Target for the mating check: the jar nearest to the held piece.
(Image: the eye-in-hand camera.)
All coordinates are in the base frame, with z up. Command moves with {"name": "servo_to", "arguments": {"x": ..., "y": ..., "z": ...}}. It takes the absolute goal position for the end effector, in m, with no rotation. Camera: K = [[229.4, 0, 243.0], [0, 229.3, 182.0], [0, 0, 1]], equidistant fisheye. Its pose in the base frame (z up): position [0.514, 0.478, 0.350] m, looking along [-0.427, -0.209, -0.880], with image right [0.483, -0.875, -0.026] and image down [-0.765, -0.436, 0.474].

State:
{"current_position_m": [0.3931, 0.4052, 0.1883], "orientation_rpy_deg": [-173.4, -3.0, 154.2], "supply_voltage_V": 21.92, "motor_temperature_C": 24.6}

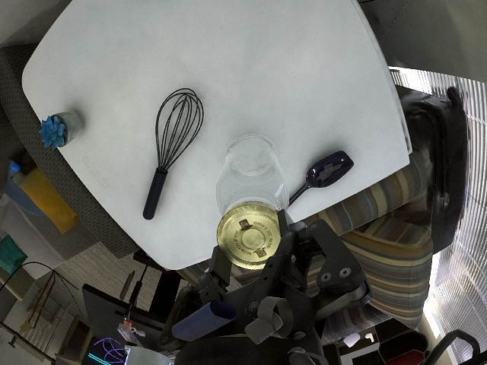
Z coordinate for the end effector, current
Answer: 0.1883
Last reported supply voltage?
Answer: 21.92 V
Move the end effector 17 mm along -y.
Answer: {"name": "servo_to", "arguments": {"x": 0.3931, "y": 0.3882, "z": 0.1883}}
